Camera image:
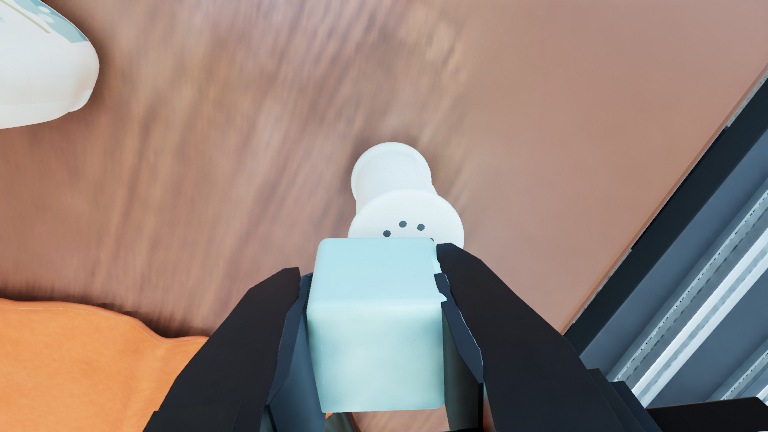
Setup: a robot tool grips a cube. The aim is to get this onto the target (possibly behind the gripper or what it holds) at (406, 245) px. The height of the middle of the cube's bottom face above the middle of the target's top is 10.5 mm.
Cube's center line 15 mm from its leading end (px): (379, 326)
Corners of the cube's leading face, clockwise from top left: (318, 234), (433, 233), (426, 323), (323, 326)
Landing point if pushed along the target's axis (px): (374, 258)
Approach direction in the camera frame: [-0.06, -0.41, 0.91]
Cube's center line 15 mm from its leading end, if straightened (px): (379, 325)
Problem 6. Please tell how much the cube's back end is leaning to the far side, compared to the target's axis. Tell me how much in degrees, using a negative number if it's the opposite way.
1.1
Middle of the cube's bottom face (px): (376, 282)
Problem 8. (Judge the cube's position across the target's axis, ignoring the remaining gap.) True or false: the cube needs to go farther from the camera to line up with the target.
False
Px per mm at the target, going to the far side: 3.5
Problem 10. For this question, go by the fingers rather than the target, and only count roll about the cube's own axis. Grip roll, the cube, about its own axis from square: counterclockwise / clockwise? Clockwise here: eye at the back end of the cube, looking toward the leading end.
Clockwise
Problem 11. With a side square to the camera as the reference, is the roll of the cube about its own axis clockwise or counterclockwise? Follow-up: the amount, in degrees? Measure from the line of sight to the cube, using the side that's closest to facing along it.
Clockwise, 4.0°
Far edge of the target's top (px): (413, 294)
